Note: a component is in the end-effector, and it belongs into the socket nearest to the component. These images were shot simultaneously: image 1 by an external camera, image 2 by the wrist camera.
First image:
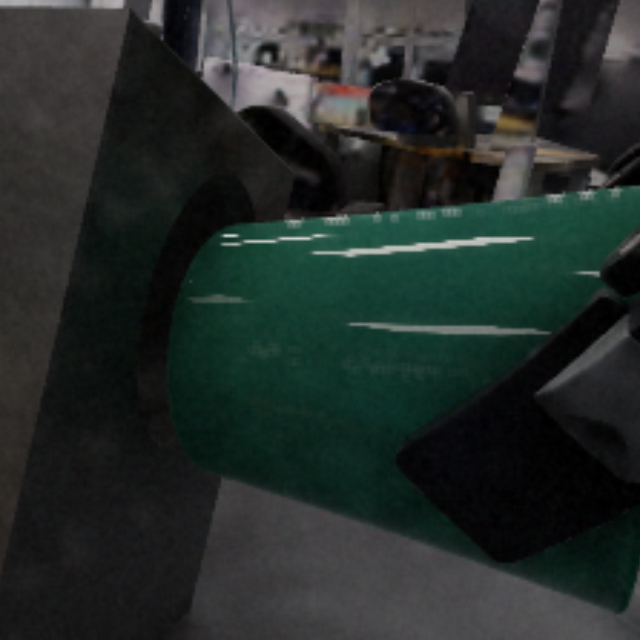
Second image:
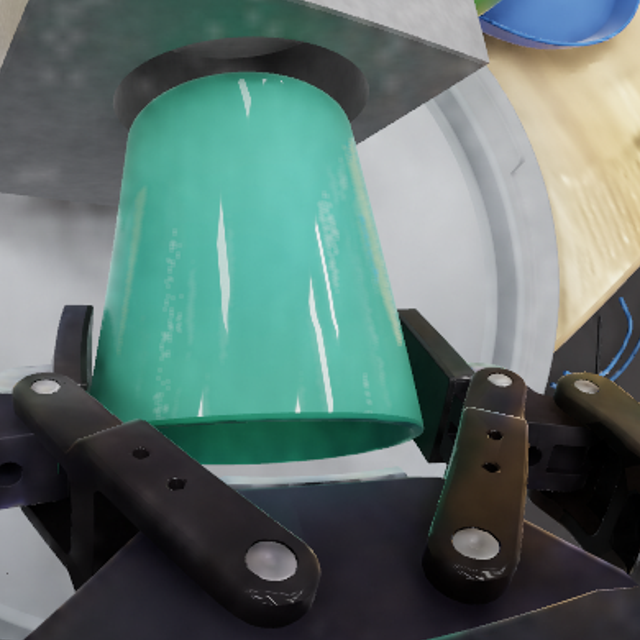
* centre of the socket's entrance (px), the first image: (205, 313)

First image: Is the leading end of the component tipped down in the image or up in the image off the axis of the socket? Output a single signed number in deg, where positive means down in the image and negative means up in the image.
6

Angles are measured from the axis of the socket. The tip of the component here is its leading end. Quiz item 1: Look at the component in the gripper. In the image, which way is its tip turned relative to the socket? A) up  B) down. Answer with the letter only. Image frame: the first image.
B

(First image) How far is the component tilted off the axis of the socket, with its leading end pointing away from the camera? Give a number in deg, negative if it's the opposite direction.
4
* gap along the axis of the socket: 3.5 mm
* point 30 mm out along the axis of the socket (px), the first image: (331, 342)
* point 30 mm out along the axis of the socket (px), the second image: (248, 217)
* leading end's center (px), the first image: (217, 344)
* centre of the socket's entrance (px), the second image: (241, 105)
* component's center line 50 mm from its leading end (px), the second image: (248, 312)
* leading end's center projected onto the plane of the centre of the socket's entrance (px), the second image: (240, 118)

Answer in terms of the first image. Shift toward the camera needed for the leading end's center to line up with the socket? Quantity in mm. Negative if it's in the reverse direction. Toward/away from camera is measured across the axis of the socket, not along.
3.5
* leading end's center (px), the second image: (241, 130)
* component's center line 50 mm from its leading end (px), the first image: (444, 374)
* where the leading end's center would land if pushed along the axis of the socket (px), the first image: (203, 340)
